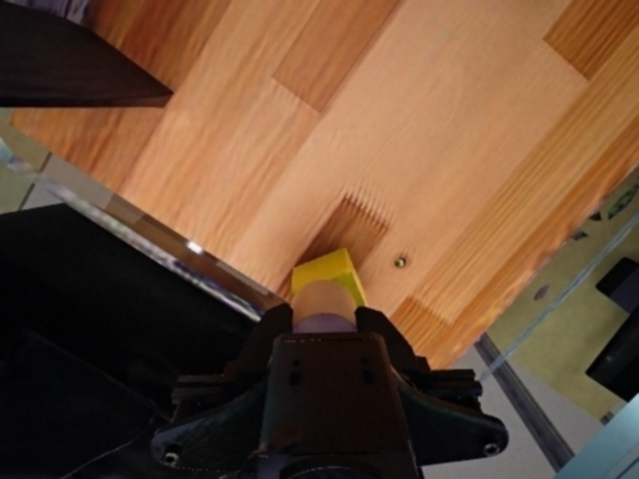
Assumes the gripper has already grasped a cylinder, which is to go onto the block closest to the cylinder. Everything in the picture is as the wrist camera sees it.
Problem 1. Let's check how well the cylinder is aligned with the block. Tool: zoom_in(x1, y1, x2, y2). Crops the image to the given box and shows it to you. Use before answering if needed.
zoom_in(230, 190, 420, 380)
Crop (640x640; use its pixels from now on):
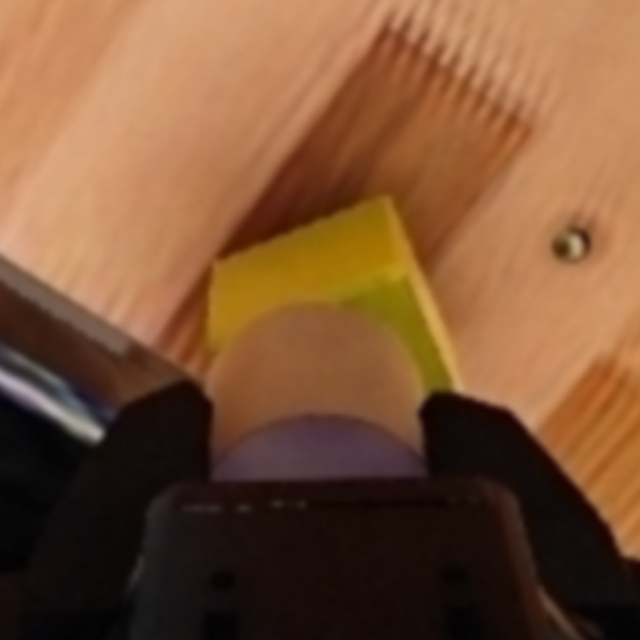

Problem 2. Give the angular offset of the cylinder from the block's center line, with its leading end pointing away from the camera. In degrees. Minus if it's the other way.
-2

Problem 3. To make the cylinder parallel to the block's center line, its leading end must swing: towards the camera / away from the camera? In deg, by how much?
away, 2°

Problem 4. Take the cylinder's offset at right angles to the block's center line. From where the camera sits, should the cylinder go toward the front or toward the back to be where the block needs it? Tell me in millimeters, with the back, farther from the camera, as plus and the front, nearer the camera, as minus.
+2.3 mm
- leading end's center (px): (313, 397)
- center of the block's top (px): (341, 389)
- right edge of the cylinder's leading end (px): (421, 388)
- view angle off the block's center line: 27°
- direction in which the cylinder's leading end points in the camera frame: [-0.01, -0.35, 0.94]
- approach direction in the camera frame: [-0.02, -0.32, 0.95]
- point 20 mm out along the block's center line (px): (349, 462)
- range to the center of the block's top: 21.0 cm
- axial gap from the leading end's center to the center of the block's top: 6.0 mm
